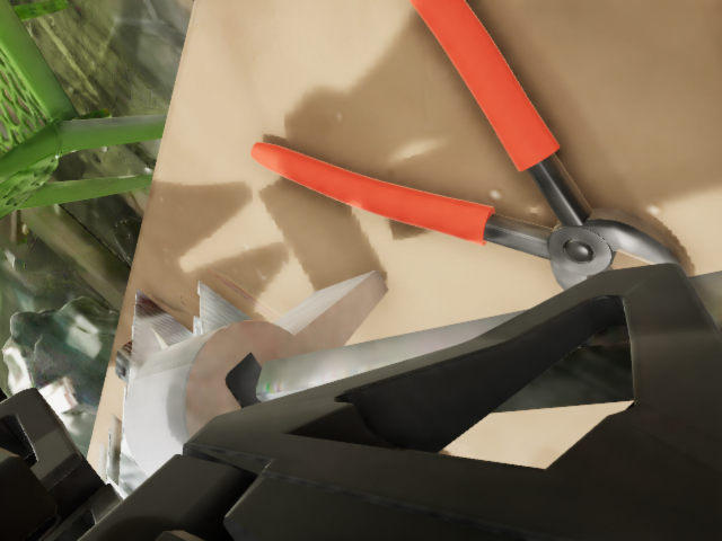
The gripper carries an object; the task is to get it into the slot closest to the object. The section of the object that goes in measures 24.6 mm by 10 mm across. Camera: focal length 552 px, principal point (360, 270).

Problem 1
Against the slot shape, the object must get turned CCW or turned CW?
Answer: CW
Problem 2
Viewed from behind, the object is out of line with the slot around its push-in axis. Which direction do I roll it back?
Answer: Clockwise
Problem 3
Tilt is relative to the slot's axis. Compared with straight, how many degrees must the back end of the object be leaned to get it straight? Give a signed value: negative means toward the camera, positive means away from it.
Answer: -6.9°
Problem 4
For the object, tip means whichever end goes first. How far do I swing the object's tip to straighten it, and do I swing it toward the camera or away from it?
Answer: 6.9°, away from the camera
